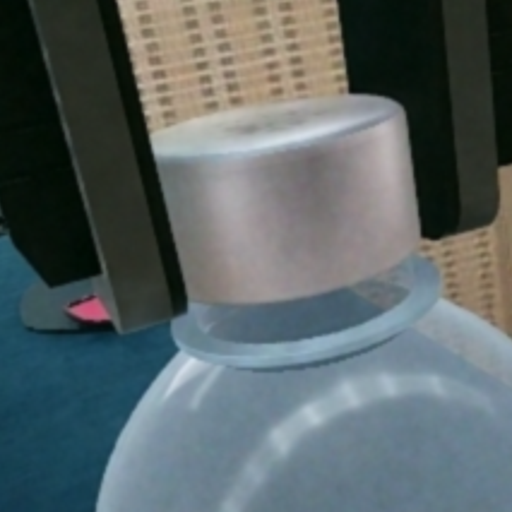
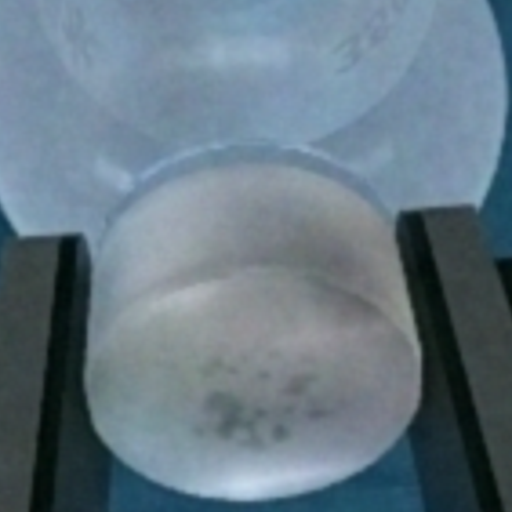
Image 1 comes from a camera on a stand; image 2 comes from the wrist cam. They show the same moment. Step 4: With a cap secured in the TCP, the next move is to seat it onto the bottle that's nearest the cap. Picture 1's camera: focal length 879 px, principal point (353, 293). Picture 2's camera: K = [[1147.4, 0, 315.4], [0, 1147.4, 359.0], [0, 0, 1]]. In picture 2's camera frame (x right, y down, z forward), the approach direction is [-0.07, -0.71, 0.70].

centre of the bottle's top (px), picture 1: (305, 294)
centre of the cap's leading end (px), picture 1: (289, 253)
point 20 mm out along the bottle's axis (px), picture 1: (270, 119)
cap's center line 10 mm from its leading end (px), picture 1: (273, 167)
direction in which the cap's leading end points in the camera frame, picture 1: [0.15, 0.92, 0.36]
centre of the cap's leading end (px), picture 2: (248, 287)
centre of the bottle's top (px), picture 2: (251, 272)
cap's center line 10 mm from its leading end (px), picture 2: (253, 361)
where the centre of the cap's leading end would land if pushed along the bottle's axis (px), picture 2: (247, 257)
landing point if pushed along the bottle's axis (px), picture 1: (297, 289)
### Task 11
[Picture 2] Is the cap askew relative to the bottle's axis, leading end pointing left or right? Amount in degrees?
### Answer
1.0° left
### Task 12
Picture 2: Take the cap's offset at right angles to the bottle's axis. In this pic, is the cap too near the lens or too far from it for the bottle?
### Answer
Too near
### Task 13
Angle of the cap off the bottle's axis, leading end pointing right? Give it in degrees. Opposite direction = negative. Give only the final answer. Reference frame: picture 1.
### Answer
-1.1
